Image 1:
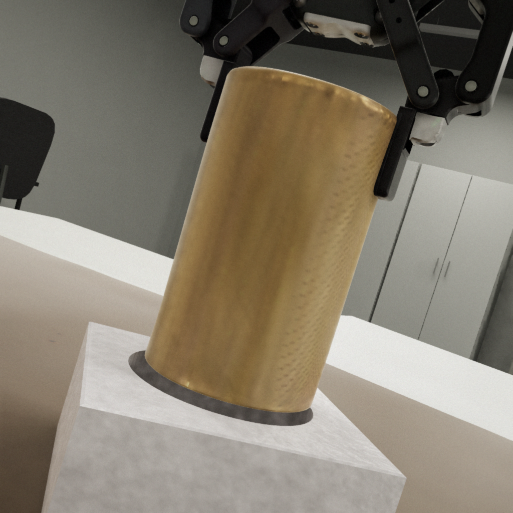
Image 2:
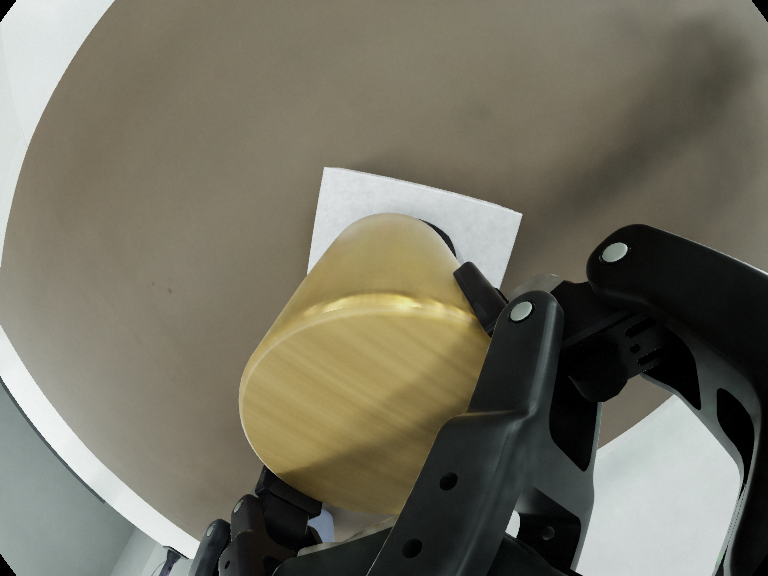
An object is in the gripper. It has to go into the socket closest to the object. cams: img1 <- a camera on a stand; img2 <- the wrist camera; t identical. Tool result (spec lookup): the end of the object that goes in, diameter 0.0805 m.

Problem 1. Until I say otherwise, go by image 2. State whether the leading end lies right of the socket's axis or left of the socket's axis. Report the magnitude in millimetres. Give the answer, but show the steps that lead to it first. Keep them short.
Leading end at (389, 276), socket at (399, 283)
Gap along the axis ≈ 1.5 mm
Pushed straight in, it lands at (389, 275)
Its miss has a component of 10.0 px left
Scale that way ≈ 1.6 px/mm
Offset = 10.0 / 1.6 = 6.2 mm
Final answer: left, 6.2 mm
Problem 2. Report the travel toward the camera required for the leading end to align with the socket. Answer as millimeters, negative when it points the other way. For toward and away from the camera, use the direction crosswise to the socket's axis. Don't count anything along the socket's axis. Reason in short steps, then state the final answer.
Image 2: leading end at (389, 276), socket at (399, 283)
Image 1: leading end at (227, 378), socket at (221, 384)
Let g be the gap along the axis, d the offset away from image 2's camera, and s the offset to the right in image 2
s ≈ -6.3 mm
In image 2 it looks -4.7 mm out along the axis: 0.34 g + 0.94 d + 0.04 s = -4.7
In image 1 it looks 3.5 mm out along the axis: 0.97 g - 0.11 d - 0.22 s = 3.5
Solving: g = 1.6 mm, d = -5.3 mm
Final answer: -5.3
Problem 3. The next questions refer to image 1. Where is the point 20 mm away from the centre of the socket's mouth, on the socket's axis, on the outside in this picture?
(234, 341)
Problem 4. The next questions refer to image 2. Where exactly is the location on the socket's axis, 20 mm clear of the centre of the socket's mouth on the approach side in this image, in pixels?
(399, 295)
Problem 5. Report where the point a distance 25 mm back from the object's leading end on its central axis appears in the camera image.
(389, 291)
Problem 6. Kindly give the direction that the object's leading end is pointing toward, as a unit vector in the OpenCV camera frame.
[0.02, -0.36, 0.93]
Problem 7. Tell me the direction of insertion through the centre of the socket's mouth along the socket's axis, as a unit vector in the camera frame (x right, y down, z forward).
[0.04, -0.35, 0.94]
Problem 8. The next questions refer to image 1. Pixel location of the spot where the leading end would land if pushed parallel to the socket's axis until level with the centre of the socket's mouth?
(226, 381)
